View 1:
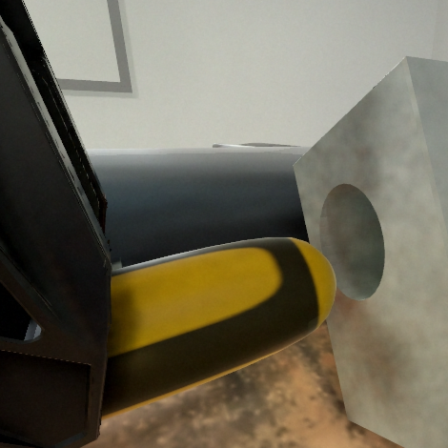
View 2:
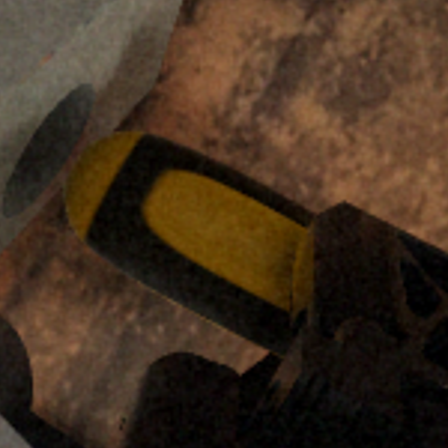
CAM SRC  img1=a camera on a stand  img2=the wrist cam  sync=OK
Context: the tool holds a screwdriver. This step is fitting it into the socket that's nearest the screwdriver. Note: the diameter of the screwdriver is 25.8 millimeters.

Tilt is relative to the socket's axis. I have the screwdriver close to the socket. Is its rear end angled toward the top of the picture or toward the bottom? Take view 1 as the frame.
Bottom
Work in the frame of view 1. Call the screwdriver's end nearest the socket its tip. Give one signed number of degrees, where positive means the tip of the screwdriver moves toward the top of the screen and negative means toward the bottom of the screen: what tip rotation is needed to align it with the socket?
-4
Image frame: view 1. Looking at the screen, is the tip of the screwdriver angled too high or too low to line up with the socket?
Too high
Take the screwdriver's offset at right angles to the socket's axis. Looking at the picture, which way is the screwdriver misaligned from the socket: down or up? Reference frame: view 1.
Down
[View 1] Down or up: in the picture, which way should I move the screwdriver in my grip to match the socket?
up
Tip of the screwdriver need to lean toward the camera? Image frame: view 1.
No
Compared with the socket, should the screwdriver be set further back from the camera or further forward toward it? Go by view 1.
Further forward
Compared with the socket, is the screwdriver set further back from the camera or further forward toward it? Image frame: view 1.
Further back
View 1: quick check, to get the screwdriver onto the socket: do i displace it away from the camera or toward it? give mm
toward the camera, 7.5 mm
